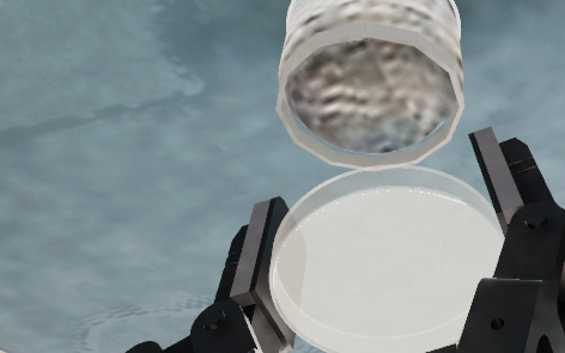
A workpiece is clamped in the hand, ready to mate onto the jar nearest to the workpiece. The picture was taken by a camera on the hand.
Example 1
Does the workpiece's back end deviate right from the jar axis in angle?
yes
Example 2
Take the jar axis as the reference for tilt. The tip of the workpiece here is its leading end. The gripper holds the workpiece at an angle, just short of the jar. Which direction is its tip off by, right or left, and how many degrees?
Left, 3.3 degrees
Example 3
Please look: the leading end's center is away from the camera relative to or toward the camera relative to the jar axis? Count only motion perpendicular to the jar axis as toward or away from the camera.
away
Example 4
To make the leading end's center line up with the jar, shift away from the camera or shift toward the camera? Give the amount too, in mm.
toward, 17 mm
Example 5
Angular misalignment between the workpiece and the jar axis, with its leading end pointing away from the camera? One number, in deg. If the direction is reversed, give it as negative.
11.4
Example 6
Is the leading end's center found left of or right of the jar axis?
right
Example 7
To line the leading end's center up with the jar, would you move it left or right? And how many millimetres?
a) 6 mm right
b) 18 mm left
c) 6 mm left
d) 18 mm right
c
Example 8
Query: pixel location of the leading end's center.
(390, 259)
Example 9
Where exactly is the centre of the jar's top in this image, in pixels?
(370, 108)
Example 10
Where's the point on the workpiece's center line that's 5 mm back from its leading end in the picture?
(391, 273)
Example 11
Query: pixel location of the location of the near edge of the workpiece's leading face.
(392, 164)
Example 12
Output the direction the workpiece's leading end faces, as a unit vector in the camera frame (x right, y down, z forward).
[-0.08, -0.48, 0.88]
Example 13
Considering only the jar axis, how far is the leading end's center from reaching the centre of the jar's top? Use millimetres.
37 mm
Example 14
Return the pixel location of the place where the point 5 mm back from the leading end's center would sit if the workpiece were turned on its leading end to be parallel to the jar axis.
(389, 276)
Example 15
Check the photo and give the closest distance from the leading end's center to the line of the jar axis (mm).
18 mm
